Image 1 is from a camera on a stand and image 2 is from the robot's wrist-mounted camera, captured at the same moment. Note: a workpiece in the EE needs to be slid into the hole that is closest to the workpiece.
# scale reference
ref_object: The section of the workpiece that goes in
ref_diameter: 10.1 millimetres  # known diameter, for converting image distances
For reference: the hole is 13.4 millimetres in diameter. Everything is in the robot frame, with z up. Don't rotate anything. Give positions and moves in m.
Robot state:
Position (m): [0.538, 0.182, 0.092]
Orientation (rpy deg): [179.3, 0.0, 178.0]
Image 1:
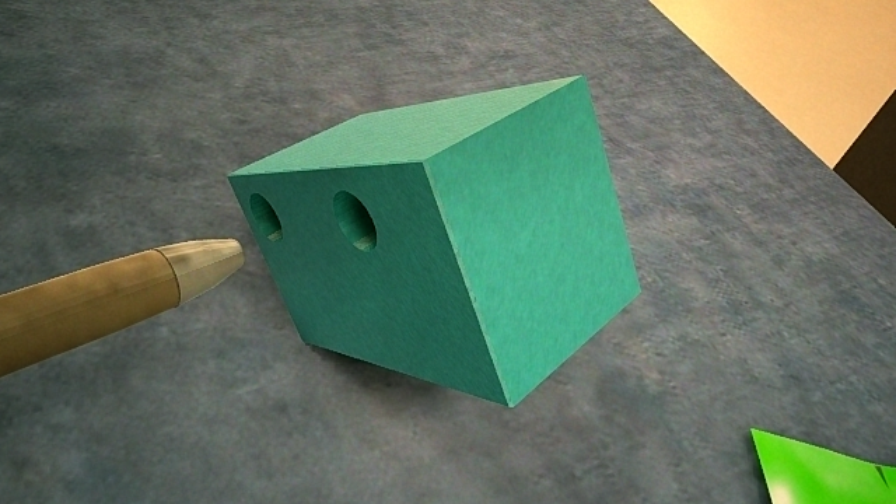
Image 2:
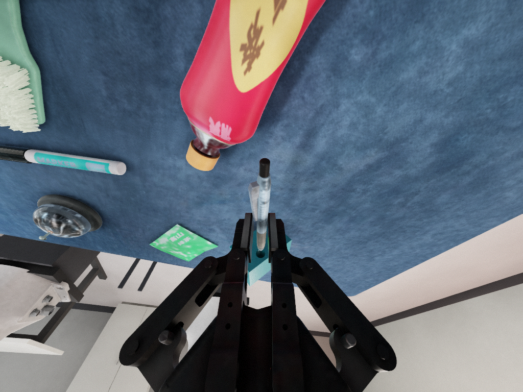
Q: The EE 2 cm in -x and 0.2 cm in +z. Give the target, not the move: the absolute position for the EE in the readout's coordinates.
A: [0.518, 0.182, 0.094]
